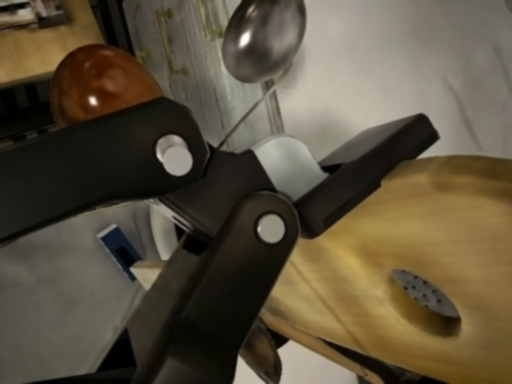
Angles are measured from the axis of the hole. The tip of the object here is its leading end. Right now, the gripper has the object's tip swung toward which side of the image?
Left

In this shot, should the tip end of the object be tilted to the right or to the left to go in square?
It should be tilted to the right.

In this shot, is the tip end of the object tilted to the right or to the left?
It's tilted to the left.

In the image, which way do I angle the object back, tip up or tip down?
Tip up

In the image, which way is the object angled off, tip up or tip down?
Tip down

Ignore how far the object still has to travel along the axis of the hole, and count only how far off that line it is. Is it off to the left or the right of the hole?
left
